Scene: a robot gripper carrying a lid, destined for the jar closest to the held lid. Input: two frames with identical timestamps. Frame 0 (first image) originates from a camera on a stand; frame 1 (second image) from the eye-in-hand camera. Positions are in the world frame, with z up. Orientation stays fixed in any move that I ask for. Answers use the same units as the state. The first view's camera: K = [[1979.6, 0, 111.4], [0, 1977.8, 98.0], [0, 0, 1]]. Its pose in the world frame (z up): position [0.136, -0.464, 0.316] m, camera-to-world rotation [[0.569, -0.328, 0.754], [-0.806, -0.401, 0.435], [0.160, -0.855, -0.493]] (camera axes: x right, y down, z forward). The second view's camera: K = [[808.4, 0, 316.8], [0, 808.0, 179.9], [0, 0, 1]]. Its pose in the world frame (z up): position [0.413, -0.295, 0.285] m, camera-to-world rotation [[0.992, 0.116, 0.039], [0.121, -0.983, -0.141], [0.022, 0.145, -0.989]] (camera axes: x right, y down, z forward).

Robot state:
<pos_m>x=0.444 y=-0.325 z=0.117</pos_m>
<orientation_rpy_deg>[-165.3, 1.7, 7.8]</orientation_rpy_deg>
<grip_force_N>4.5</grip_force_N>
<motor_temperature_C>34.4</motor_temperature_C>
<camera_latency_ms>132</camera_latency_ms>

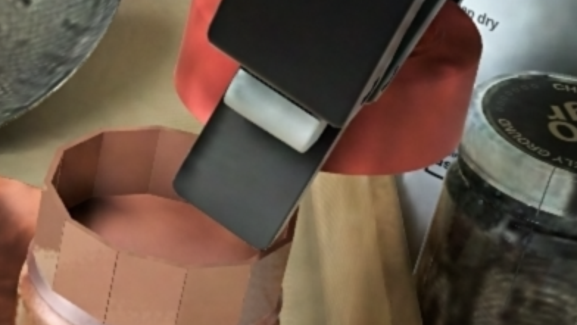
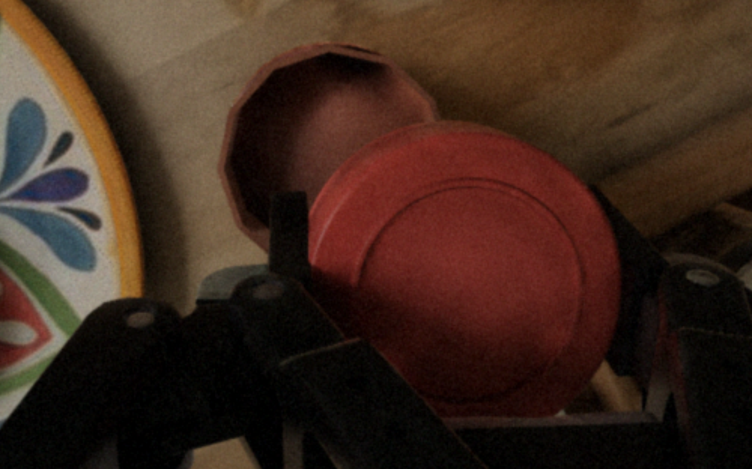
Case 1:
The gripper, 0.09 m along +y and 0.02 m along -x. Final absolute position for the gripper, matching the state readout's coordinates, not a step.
x=0.424 y=-0.235 z=0.117
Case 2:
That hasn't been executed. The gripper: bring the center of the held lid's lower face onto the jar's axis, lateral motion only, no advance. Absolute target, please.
x=0.422 y=-0.310 z=0.117
